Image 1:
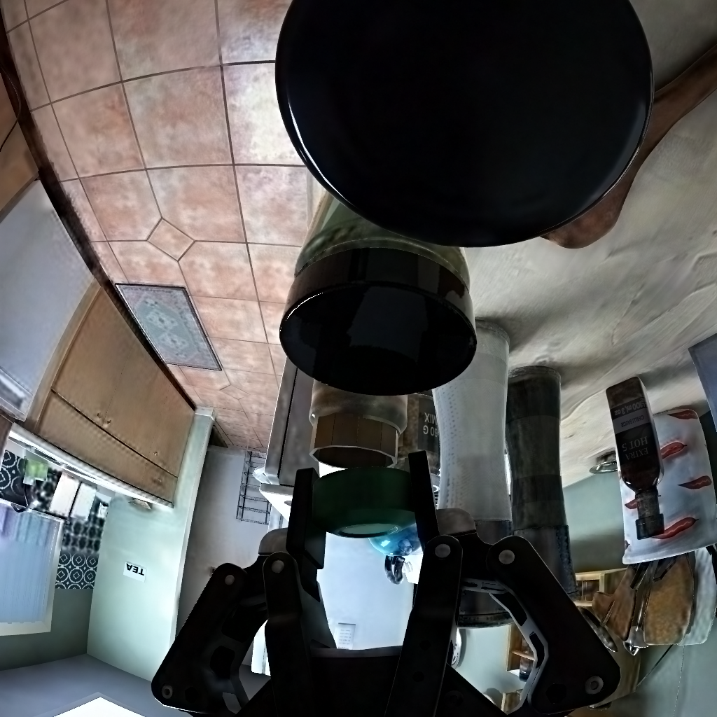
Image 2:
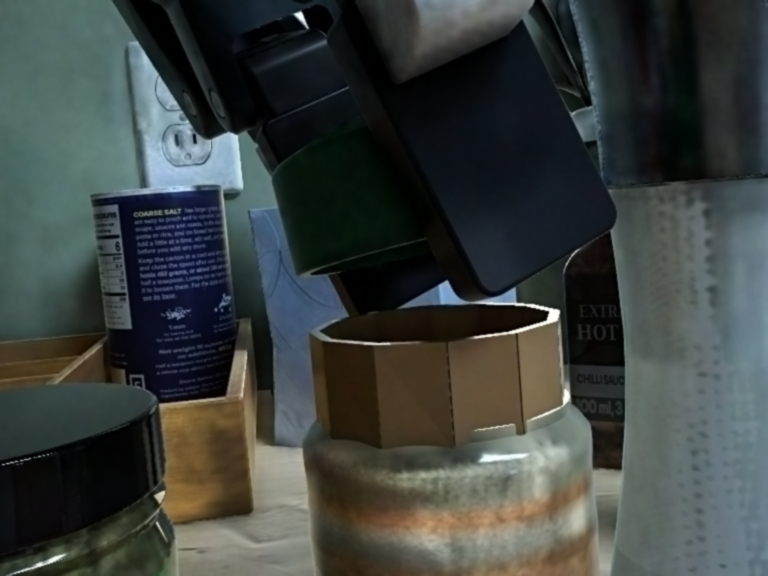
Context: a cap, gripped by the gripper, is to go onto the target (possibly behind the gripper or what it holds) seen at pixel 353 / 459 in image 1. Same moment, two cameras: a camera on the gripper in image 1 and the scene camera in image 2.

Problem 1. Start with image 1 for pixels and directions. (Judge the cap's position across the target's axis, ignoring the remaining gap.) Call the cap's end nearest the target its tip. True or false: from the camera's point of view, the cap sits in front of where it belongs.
False
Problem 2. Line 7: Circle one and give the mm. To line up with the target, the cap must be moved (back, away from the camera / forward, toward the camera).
Forward, toward the camera, 1 mm
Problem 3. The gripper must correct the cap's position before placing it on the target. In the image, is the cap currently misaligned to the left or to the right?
To the right
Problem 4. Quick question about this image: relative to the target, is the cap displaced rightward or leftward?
It's displaced rightward.
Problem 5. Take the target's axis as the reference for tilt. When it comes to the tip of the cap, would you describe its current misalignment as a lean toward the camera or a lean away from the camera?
Away
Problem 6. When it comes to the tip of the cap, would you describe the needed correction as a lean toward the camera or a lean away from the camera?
Toward
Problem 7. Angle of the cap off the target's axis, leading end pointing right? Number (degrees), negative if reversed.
-8
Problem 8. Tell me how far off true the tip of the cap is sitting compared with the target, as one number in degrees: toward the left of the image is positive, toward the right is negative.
8°
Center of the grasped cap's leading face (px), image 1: (364, 486)
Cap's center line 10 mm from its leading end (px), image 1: (366, 510)
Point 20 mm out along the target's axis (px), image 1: (348, 508)
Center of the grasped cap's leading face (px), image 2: (432, 245)
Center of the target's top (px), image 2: (434, 321)
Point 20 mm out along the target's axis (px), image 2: (423, 178)
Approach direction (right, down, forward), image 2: [0.08, 0.99, 0.11]
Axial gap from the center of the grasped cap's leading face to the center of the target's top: 1.0 cm
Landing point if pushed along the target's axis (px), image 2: (437, 315)
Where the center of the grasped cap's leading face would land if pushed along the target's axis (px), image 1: (366, 461)
